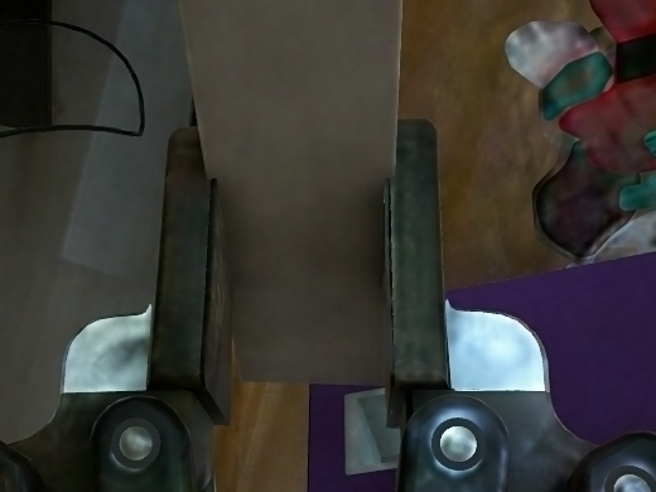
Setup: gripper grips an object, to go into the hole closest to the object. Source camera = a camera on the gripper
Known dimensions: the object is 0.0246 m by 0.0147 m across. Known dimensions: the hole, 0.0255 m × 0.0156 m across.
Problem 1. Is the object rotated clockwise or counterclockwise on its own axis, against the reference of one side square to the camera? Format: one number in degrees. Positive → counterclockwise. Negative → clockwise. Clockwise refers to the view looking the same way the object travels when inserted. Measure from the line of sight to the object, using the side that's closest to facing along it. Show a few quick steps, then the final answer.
Across its leading end, its midline runs from (243, 347) to (386, 350)
Square to the camera, that would run from (243, 352) to (385, 345)
So it's rolled about 5° clockwise
Answer: -5
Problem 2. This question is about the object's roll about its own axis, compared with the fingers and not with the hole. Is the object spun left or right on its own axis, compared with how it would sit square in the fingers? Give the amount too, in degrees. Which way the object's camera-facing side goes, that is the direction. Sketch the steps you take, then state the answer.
Across its leading end, its midline runs from (243, 347) to (386, 350)
Square in the fingers, that would run from (243, 349) to (386, 349)
So it's rolled about 2° left
Answer: Left, 2°
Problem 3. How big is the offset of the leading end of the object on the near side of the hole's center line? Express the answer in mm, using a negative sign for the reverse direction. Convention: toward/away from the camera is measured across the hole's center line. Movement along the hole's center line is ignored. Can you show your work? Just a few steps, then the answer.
Leading end at (314, 349), hole at (426, 420)
Gap along the axis ≈ 21.4 mm
Pushed straight in, it lands at (346, 423)
Its miss has a component of 25.0 px to the far side
Scale that way ≈ 4.27 px/mm
Offset = 25.0 / 4.27 = 5.9 mm
Answer: -5.9
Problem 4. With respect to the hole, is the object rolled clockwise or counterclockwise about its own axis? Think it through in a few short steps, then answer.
Across its leading end, its midline runs from (243, 347) to (386, 350)
Matched to the hole, that would run from (243, 350) to (386, 347)
So it's rolled about 3° clockwise
Answer: Clockwise
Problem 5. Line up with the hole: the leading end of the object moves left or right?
Right
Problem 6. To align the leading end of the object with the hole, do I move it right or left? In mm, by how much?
Right, 13.9 mm
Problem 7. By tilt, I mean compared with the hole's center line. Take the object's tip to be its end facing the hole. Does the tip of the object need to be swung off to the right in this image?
Yes.
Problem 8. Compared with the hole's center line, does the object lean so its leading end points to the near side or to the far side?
Far side
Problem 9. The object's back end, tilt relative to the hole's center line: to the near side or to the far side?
Near side
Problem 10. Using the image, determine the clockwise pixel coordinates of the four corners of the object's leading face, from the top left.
(247, 314), (386, 316), (385, 386), (239, 382)
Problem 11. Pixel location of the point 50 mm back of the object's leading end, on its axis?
(301, 125)
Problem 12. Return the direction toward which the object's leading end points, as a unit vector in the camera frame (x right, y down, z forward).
[0.07, 0.63, 0.77]
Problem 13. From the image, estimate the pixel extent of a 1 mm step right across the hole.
5.6
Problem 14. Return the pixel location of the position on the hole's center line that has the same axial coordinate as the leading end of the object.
(400, 343)
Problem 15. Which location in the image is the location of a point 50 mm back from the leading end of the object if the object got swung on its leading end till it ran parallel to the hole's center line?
(213, 113)
